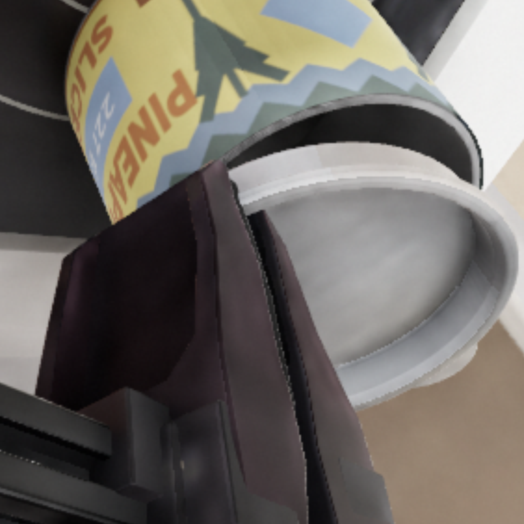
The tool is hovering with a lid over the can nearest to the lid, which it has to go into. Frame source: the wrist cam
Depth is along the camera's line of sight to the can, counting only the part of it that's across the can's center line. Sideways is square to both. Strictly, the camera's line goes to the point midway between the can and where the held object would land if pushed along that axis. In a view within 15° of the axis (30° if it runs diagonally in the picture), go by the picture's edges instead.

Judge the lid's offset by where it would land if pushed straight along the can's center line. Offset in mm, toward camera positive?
7 mm
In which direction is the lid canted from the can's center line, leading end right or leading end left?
right
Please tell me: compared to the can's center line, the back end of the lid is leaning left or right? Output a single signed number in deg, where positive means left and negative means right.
10
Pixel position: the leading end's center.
x=304, y=273
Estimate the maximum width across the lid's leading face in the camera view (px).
364 px
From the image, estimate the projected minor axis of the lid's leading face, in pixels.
217 px
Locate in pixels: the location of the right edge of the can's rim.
x=471, y=158
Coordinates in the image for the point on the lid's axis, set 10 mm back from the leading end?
x=319, y=323
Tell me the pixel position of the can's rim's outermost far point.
x=363, y=323
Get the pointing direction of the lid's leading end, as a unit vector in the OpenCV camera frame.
[-0.21, -0.79, 0.58]
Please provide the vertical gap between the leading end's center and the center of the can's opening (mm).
9 mm
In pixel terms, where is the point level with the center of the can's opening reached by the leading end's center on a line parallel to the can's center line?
x=283, y=236
